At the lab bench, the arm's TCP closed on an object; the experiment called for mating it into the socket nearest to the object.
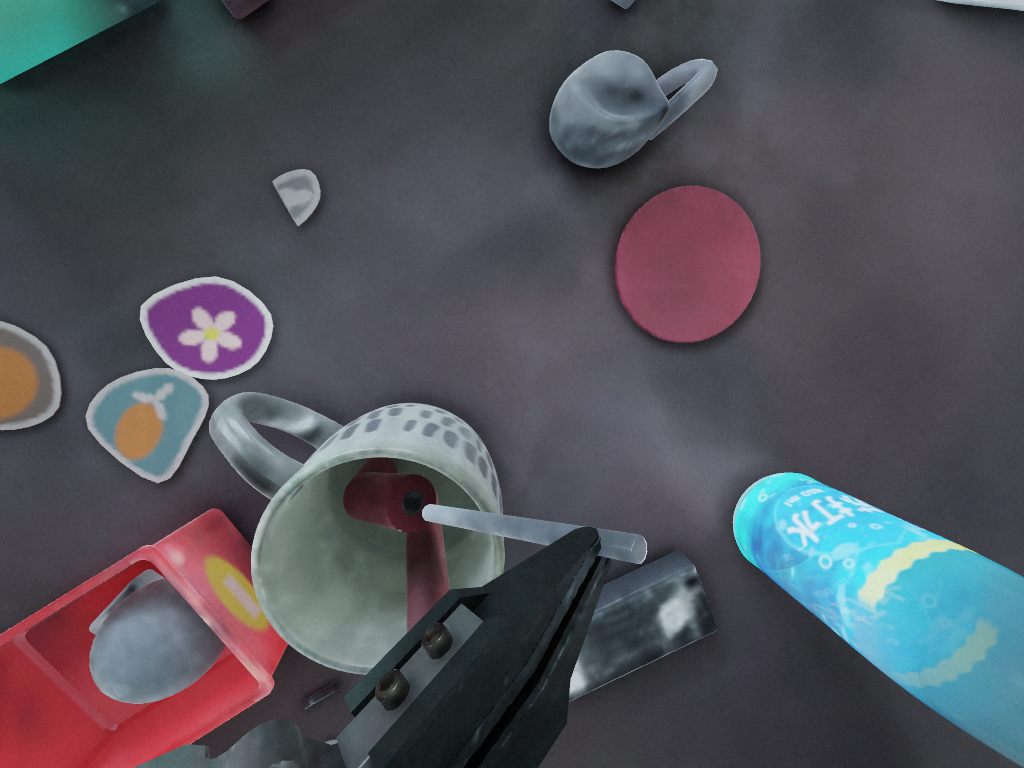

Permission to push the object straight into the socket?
No. Move the object 2.8 mm toward the top of the picture and 2.6 mm to the far side. Then guide it straight in.
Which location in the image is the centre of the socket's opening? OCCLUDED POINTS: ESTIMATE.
[412, 502]
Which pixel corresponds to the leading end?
[428, 512]
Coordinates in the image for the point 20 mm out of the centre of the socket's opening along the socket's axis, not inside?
[439, 506]
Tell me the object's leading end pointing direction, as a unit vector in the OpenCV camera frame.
[-0.68, 0.13, 0.72]
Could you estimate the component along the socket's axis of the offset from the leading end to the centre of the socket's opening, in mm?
16.8 mm
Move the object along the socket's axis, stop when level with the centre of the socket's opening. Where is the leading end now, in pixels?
[406, 508]
